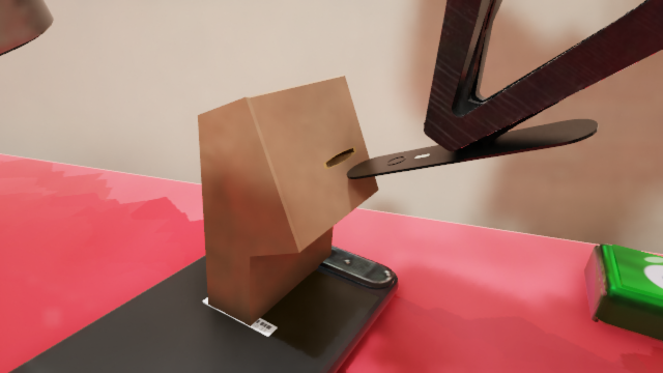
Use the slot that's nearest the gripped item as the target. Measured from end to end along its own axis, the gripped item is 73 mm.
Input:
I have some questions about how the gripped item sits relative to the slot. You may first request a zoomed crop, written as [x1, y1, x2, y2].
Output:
[280, 70, 570, 360]
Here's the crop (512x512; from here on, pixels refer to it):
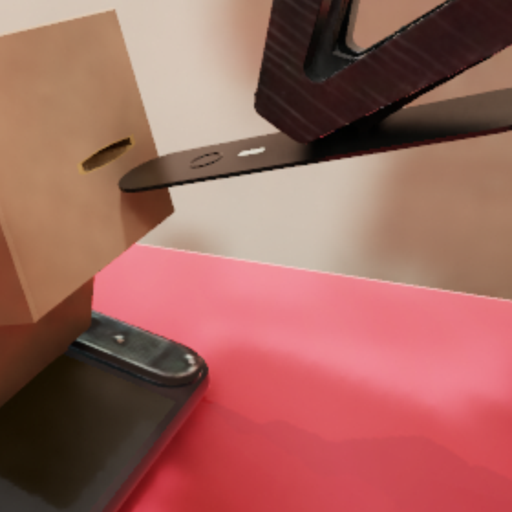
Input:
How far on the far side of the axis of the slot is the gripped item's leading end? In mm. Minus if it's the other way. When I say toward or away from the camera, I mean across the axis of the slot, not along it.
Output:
3.2
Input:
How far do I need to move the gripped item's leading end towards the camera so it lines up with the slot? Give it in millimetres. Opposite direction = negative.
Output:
3.2
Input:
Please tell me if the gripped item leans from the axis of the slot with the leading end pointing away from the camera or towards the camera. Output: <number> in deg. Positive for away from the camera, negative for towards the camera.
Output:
0
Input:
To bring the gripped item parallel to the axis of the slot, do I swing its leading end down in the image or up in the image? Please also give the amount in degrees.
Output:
down, 1°
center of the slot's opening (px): (108, 154)
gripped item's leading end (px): (124, 177)
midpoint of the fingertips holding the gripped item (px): (293, 114)
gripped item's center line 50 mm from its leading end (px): (390, 130)
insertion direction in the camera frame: [-0.81, 0.15, 0.57]
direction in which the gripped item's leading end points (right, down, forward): [-0.81, 0.13, 0.57]
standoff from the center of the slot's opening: 0.6 mm
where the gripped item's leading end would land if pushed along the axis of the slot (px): (122, 178)
